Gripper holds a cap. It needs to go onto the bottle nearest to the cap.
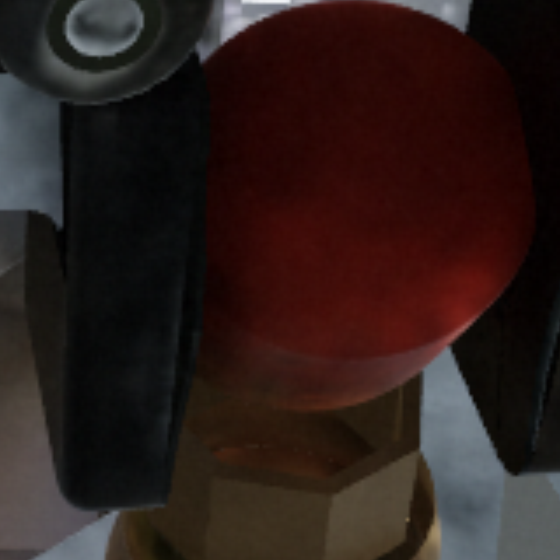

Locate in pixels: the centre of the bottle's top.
(282, 385)

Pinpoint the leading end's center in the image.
(305, 236)

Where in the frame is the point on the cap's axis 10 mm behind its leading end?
(334, 186)

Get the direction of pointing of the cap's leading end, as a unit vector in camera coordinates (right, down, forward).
[-0.05, 0.46, 0.89]

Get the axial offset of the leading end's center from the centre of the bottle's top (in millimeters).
13.1 mm

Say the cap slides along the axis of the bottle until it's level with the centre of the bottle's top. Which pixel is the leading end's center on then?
(288, 375)

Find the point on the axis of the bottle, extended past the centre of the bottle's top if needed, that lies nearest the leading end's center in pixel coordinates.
(299, 245)

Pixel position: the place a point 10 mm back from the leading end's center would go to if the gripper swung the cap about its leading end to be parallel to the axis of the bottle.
(319, 120)

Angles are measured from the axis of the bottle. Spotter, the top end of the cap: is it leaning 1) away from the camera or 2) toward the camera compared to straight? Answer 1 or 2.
2

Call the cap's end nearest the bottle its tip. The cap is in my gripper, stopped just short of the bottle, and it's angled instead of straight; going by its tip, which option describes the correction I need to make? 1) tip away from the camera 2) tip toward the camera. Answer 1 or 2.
2

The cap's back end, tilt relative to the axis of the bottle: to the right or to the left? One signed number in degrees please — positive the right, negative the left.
8

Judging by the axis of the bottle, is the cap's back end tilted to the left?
no

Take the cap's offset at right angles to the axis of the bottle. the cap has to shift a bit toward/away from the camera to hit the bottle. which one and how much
toward, 1.1 mm

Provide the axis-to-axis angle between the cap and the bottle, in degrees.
31°
